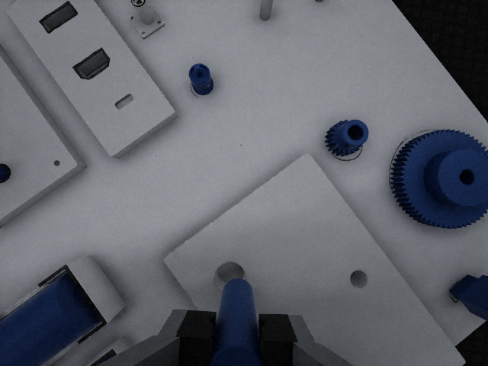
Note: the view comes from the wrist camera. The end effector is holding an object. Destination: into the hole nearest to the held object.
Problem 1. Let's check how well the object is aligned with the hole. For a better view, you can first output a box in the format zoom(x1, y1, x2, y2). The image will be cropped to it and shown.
zoom(160, 206, 320, 366)
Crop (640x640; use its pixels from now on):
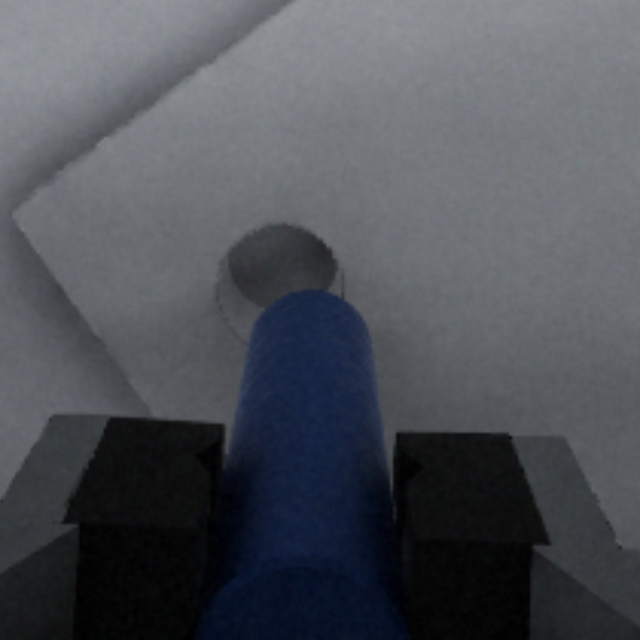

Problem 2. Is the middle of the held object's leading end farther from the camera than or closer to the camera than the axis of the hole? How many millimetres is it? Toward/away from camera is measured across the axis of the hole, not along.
1 mm farther

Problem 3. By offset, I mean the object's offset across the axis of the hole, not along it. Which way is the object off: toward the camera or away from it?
Away from the camera, 1 mm.

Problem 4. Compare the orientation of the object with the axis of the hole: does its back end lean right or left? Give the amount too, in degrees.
0°
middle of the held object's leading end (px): x=310, y=352
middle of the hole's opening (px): x=280, y=288
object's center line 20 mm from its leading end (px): x=307, y=441
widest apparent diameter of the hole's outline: 128 px
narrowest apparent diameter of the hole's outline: 124 px
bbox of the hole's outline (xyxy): [217, 225, 342, 353]
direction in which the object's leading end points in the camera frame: [-0.01, 0.05, 1.00]
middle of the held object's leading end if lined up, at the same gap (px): x=274, y=338
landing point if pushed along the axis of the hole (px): x=310, y=300
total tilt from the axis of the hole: 0°
